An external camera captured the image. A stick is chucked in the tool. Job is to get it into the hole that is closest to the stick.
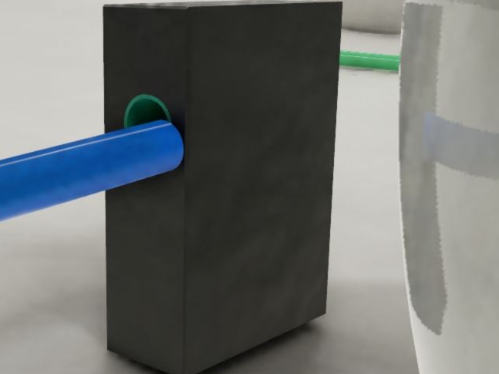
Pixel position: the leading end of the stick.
(164, 145)
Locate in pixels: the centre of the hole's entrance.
(147, 126)
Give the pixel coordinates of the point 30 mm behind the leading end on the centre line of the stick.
(10, 189)
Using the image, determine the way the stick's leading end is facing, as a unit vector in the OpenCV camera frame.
[0.70, -0.26, 0.67]
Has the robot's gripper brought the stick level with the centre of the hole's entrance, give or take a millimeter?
yes
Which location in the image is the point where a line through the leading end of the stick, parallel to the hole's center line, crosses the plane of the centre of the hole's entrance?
(168, 144)
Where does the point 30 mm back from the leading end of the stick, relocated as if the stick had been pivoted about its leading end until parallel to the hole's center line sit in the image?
(11, 174)
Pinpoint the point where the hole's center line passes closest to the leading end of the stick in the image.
(143, 127)
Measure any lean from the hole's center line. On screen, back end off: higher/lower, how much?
Lower, 3.7°
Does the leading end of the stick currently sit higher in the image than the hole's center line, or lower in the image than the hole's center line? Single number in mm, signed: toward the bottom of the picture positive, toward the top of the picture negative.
3
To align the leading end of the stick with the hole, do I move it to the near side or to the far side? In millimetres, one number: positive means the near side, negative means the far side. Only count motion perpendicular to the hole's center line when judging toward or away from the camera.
-4
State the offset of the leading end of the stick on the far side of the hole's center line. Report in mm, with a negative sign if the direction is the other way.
-4
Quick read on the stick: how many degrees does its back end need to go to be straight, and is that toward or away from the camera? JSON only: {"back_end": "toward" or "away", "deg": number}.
{"back_end": "toward", "deg": 2.1}
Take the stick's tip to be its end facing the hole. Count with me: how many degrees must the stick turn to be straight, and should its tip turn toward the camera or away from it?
2.1 degrees, away from the camera.
